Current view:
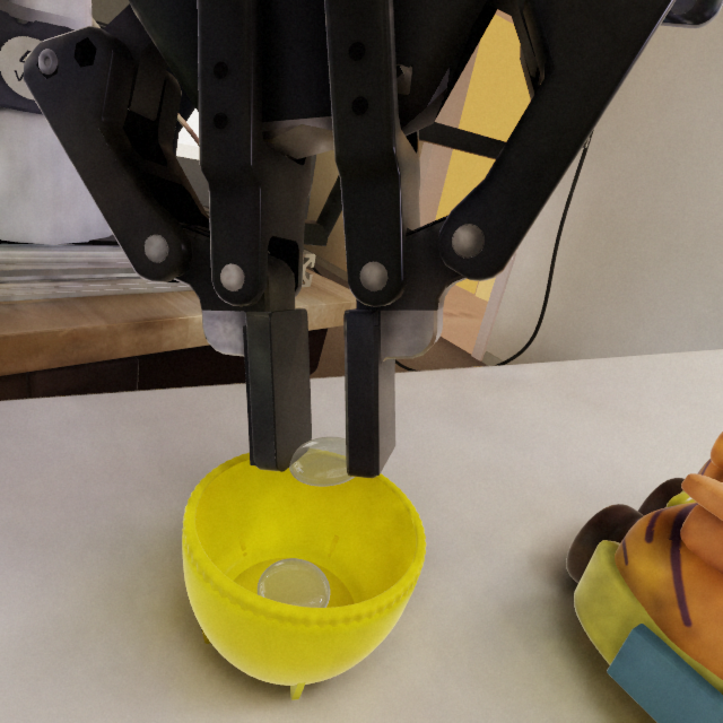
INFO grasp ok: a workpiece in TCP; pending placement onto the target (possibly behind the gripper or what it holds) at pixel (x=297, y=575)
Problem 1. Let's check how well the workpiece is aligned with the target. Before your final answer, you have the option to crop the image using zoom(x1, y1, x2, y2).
zoom(200, 450, 420, 670)
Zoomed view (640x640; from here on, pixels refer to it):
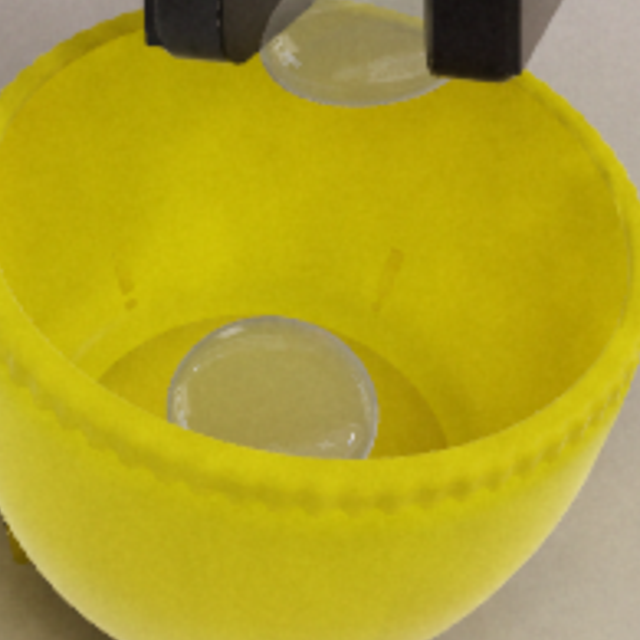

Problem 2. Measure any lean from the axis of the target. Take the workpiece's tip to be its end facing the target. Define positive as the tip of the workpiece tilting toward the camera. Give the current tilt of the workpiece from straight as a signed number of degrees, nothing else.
7.7

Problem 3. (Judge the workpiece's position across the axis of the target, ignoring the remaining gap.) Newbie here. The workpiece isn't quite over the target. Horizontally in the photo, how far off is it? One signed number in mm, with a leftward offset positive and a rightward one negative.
-2.2 mm

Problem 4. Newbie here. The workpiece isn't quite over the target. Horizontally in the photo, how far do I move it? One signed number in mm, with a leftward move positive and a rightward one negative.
+2.2 mm

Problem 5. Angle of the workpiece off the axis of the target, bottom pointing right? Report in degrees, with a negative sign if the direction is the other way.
13.0

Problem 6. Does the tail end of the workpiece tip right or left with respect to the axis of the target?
left

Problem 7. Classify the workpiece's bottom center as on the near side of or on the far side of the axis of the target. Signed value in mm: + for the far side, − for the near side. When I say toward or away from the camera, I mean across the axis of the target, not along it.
3.0

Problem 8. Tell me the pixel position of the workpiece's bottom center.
[370, 61]

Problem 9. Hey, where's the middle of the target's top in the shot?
[282, 366]

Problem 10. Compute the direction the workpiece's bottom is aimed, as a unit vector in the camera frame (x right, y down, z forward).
[0.02, 0.97, 0.24]

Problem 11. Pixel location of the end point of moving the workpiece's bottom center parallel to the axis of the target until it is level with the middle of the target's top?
[310, 347]

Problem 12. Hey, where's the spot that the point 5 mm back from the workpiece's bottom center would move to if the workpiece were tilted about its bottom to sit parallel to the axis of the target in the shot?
[380, 12]

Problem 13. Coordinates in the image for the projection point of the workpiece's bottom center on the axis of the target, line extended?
[340, 76]
